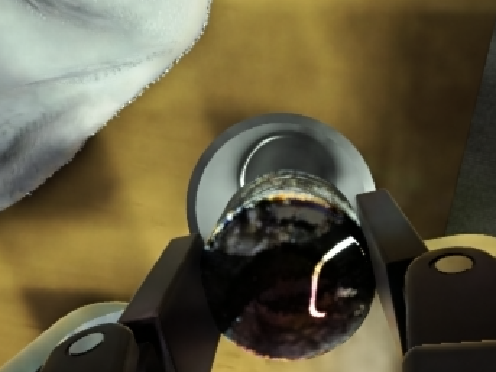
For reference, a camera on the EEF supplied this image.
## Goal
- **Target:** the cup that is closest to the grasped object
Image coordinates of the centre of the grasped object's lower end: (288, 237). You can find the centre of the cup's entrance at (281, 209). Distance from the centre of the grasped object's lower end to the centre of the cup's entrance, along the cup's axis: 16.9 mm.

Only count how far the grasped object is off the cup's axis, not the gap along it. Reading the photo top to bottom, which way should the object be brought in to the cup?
Toward the top

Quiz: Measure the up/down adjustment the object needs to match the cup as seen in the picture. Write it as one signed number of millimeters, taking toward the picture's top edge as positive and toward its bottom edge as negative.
+4.8 mm

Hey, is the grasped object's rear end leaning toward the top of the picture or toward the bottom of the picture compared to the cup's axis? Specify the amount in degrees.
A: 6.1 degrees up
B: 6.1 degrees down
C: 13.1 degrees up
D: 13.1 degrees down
B

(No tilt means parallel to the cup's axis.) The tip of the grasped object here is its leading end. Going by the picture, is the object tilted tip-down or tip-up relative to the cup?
tip-up
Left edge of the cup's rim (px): (195, 209)
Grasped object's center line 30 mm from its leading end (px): (288, 286)
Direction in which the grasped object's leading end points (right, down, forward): [0.00, -0.25, 0.97]
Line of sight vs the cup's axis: 9.9 degrees
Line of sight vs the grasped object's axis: 19.3 degrees
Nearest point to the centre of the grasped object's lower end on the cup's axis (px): (279, 220)
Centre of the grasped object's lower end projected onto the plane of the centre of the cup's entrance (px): (289, 225)
